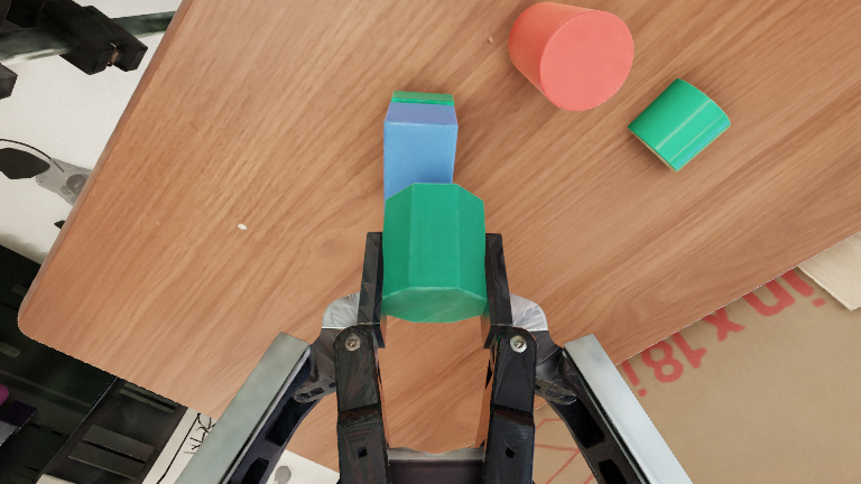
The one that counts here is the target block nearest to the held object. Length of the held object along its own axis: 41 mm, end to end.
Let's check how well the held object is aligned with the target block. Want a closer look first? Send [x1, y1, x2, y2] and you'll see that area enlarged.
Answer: [320, 40, 610, 330]
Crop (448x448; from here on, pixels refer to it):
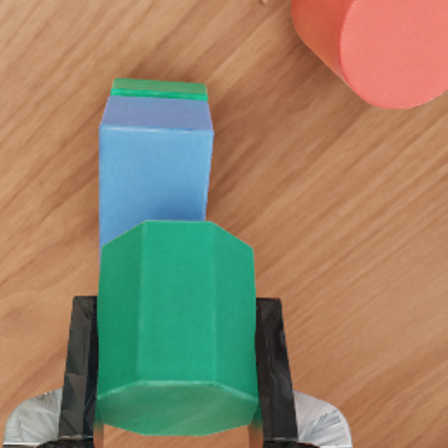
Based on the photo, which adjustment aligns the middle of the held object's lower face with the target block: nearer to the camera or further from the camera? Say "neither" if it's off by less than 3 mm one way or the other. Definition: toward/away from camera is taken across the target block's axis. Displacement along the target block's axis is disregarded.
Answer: neither
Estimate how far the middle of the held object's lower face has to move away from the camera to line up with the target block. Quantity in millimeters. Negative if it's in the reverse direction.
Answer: -0.2
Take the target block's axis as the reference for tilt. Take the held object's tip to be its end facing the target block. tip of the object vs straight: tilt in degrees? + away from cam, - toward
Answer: -29°
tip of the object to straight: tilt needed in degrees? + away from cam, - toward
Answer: +29°
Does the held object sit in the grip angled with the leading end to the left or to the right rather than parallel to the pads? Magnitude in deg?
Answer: 0 degrees
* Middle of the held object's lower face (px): (176, 262)
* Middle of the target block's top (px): (151, 234)
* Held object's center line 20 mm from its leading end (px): (176, 332)
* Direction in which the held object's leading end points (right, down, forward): [0.00, -0.89, 0.46]
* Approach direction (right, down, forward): [0.00, -0.55, 0.84]
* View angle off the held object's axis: 58 degrees
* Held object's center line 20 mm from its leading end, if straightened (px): (177, 304)
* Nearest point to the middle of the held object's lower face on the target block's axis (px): (150, 261)
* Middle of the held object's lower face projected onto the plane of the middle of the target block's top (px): (176, 235)
